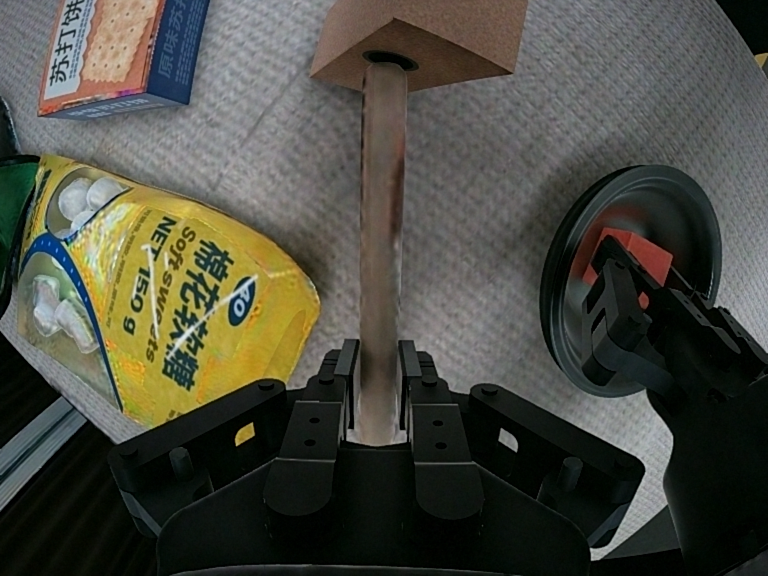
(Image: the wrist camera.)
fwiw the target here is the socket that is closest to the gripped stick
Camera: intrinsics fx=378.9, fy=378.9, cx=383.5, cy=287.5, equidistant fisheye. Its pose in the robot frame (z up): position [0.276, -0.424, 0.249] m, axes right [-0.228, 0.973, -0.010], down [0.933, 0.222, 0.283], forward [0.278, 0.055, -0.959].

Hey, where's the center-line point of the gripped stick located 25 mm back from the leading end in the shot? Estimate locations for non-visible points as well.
(383, 129)
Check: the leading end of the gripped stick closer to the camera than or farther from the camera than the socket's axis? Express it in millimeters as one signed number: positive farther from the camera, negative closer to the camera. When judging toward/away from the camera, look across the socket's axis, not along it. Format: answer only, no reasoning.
1.0
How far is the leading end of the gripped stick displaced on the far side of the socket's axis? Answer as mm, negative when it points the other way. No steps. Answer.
1.0
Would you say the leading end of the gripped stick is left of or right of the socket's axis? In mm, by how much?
1.5 mm left
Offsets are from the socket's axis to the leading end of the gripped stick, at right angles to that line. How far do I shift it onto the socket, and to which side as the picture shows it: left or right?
1.5 mm to the right
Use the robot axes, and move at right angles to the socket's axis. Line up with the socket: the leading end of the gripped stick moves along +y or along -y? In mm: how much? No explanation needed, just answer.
1.5 mm +y
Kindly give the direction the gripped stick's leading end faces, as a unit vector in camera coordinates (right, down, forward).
[0.02, -0.96, -0.27]
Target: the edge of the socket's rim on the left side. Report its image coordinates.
(367, 56)
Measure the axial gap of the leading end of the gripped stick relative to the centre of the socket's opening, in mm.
2.4
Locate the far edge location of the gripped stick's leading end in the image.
(384, 71)
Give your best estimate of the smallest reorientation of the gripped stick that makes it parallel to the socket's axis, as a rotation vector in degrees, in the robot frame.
[0, 1, -12]
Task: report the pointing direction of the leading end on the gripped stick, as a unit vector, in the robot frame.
[-0.98, -0.21, -0.02]
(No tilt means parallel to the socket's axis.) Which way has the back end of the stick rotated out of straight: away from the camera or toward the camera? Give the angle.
Toward the camera, 2°
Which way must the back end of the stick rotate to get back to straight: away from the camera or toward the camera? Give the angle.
Away from the camera, 2°
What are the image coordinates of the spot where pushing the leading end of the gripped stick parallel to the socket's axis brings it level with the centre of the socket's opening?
(386, 60)
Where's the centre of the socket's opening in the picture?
(390, 61)
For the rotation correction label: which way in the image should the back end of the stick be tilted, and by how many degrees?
Left, 12°
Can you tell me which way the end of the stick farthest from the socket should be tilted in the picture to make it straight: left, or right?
Left
